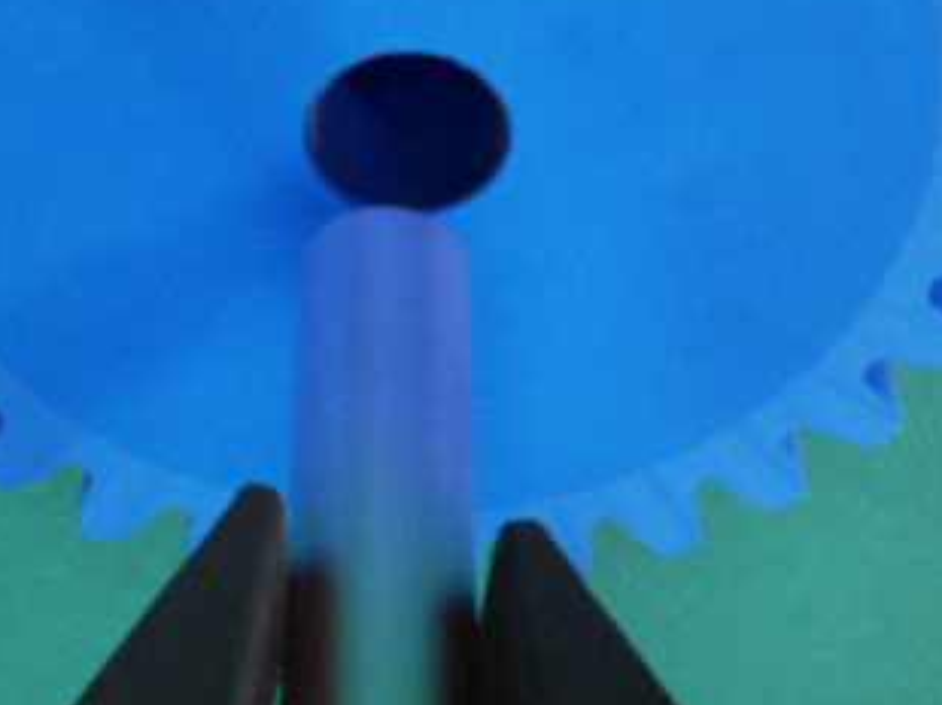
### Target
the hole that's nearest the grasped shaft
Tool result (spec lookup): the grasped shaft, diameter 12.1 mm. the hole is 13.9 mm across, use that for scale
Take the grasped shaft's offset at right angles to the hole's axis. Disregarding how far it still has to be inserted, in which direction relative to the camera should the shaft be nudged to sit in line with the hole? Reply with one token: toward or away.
toward
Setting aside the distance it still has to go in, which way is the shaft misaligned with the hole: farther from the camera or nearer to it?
Farther
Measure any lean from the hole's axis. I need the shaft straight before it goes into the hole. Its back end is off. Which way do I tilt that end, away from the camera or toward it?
Toward the camera.
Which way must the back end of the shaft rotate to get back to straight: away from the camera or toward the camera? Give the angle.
Toward the camera, 4°
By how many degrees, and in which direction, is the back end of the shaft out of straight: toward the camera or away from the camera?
4°, away from the camera
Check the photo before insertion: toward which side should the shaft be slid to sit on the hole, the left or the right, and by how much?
The right, 1.7 mm
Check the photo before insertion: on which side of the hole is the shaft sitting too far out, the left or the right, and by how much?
The left, 1.7 mm
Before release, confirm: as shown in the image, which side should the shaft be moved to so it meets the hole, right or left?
Right
